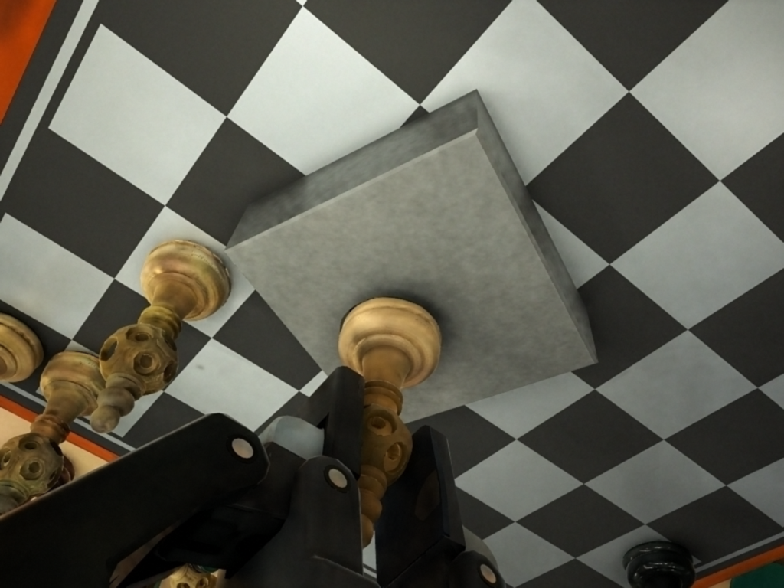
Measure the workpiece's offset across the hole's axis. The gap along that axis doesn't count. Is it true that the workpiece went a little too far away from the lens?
No
